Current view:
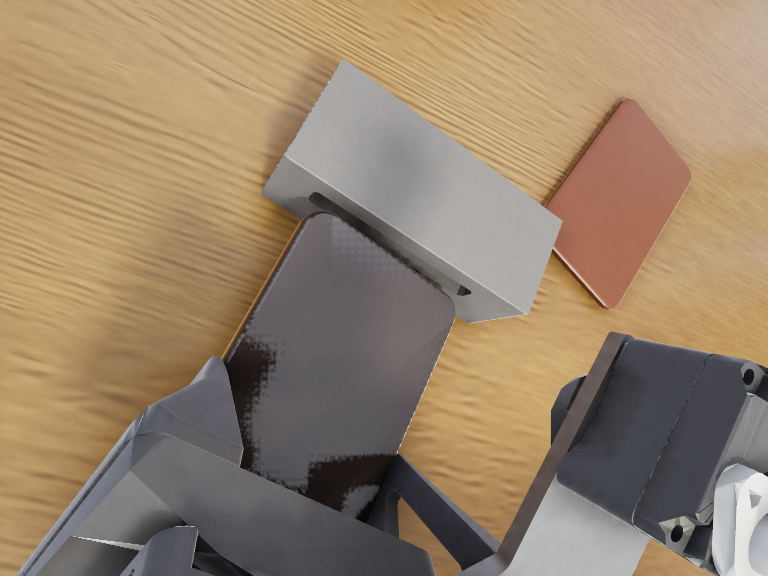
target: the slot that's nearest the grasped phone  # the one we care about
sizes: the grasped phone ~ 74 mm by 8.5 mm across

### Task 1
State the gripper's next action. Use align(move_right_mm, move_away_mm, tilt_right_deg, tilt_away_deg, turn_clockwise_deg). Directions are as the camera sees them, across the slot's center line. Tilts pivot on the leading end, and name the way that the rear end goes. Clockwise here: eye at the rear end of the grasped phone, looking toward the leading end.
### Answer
align(-0.8, 5.1, 1, -1, -6)
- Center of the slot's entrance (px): [392, 247]
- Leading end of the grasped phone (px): [390, 256]
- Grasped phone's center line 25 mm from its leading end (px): [362, 312]
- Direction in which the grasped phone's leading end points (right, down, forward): [0.42, -0.85, 0.31]
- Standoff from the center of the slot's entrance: 0.006 m
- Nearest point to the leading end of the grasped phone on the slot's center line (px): [386, 260]
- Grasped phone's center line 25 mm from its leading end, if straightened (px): [363, 312]
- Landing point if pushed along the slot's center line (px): [396, 243]
